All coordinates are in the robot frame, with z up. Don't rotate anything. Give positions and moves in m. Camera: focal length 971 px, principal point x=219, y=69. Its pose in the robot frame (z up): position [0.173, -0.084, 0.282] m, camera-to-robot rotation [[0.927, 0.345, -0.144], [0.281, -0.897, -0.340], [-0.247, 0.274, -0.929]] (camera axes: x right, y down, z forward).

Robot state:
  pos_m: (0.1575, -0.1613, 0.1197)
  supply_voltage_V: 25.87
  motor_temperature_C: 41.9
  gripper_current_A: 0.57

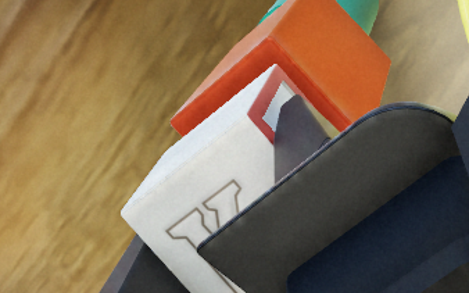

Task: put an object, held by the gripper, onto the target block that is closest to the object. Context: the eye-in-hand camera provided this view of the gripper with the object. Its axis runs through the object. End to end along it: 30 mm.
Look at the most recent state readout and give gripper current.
0.57 A

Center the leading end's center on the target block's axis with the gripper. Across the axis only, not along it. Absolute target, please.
(0.1550, -0.1582, 0.1197)
